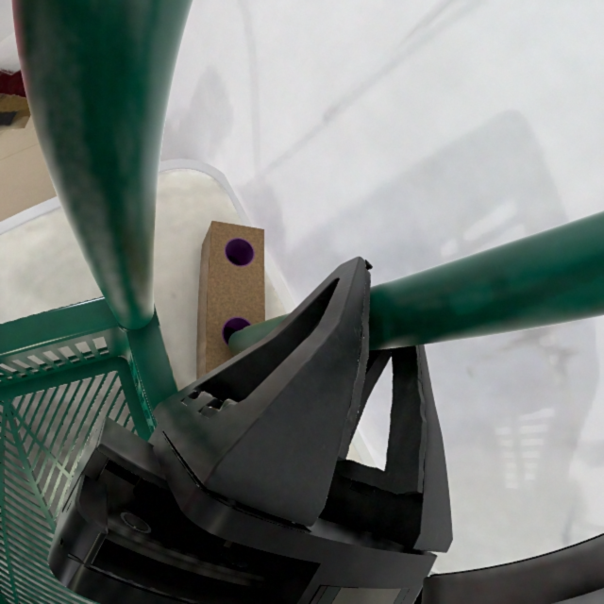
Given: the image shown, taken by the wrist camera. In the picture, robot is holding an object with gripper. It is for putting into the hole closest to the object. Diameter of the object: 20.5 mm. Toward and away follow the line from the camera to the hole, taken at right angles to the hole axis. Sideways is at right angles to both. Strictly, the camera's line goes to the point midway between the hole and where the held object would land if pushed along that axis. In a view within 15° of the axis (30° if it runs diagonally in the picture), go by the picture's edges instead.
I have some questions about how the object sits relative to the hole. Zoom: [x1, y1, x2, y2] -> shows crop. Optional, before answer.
[190, 310, 290, 410]
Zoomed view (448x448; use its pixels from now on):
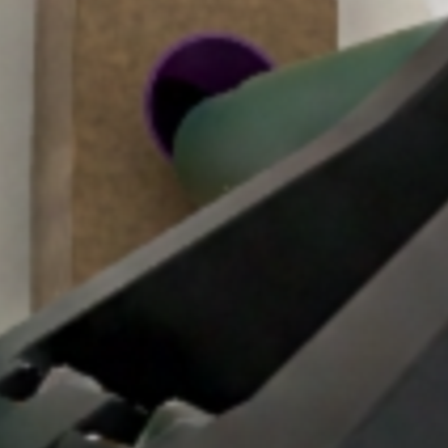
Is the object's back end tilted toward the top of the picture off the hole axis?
No
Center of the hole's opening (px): [218, 107]
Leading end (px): [231, 156]
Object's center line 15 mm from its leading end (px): [270, 149]
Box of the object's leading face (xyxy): [172, 94, 288, 219]
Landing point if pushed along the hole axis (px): [225, 160]
